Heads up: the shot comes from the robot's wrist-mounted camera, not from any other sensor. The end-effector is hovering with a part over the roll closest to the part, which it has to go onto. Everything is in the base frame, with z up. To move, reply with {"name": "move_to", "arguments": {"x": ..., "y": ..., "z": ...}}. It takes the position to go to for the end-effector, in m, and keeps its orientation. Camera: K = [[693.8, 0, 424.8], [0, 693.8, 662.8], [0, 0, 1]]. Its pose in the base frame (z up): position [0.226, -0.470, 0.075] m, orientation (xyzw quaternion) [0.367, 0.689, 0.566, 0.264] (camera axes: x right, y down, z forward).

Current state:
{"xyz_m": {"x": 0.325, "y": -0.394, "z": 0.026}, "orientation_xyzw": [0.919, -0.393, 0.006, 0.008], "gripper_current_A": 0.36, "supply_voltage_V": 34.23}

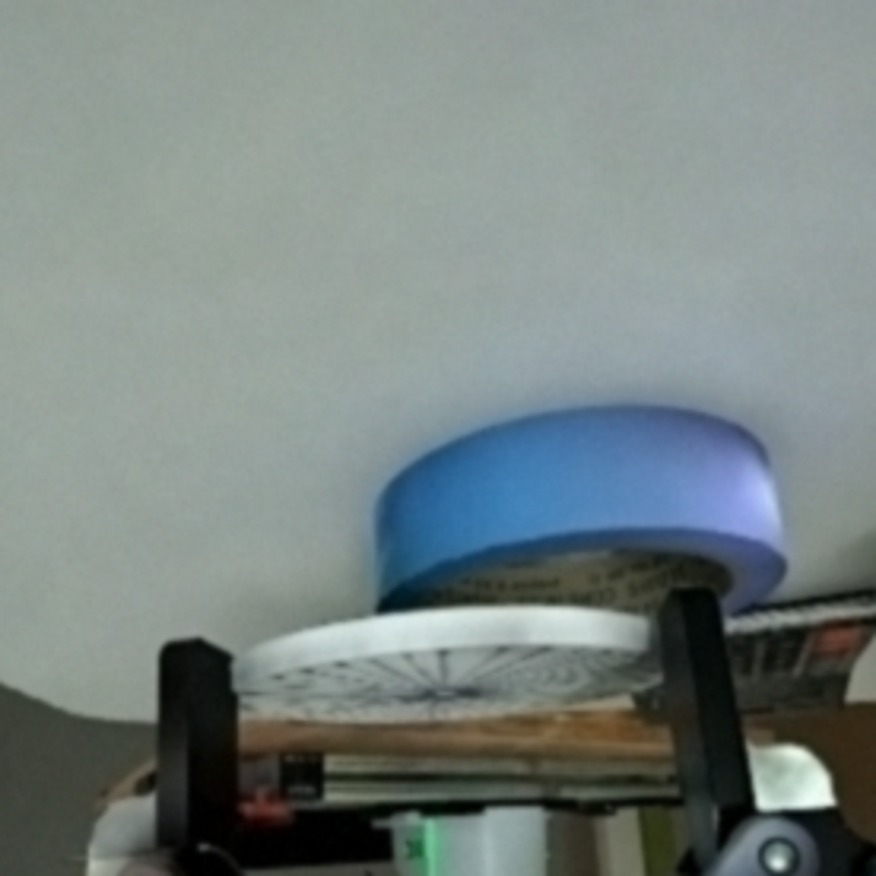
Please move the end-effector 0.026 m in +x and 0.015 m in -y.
{"name": "move_to", "arguments": {"x": 0.351, "y": -0.409, "z": 0.026}}
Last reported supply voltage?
34.23 V
